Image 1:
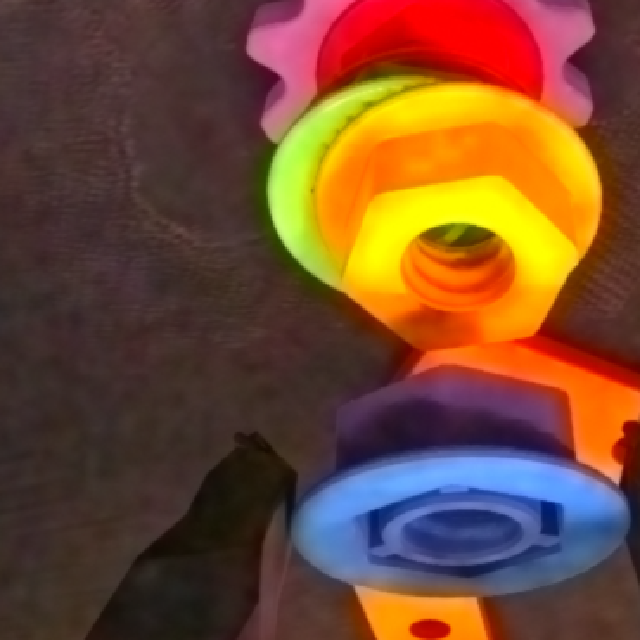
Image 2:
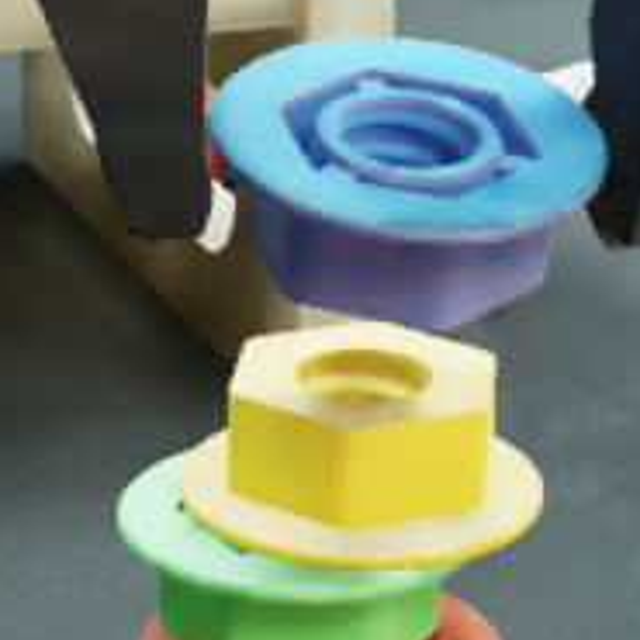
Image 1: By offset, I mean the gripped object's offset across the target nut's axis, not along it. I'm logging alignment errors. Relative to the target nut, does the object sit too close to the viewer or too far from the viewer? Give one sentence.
It sits too far from the viewer.
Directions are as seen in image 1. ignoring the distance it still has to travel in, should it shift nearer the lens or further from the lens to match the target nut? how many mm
nearer the lens, 9.6 mm
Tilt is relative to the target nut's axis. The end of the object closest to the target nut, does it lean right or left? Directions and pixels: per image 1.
It leans left.
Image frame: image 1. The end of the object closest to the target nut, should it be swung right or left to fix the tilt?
It should be swung right.
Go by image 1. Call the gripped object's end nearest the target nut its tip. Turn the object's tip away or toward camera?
away
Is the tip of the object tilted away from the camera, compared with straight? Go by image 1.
No
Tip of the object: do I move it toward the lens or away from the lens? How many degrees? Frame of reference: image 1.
Away from the lens, 11°
